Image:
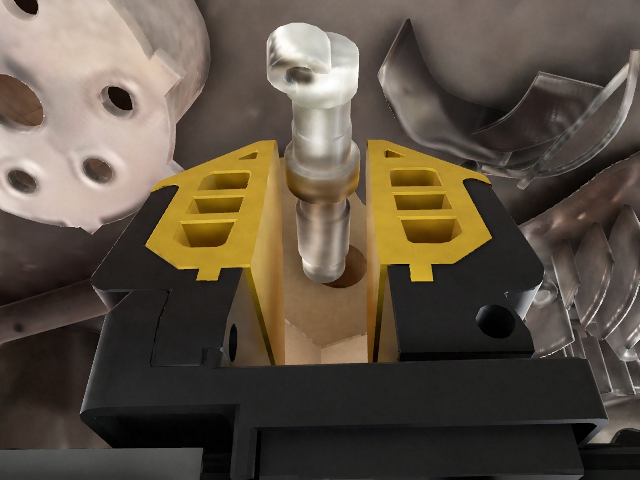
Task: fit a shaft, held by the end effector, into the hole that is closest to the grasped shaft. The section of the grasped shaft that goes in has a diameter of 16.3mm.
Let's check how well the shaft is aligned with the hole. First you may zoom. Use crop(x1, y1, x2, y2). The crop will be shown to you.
crop(230, 150, 430, 350)
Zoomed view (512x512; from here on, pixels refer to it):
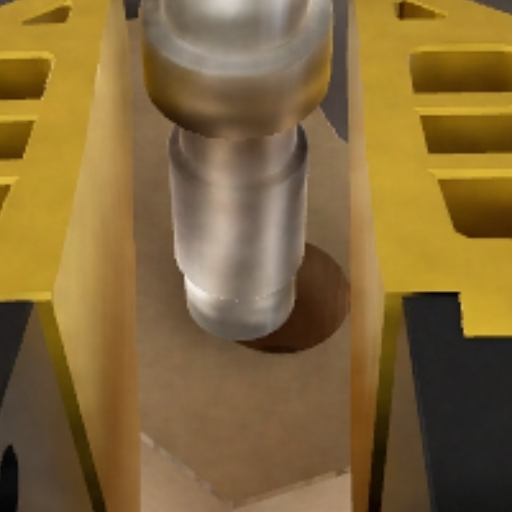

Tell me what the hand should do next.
Move the shaft 5.0 mm right and 3.1 mm away from the camera. Then push it straight in.
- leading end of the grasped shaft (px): [240, 299]
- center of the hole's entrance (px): [278, 293]
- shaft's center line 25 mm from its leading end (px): [239, 170]
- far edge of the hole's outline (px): [277, 237]
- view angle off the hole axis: 36°
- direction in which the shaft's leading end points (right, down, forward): [0.01, 0.64, 0.77]
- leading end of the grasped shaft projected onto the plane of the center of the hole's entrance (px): [240, 312]
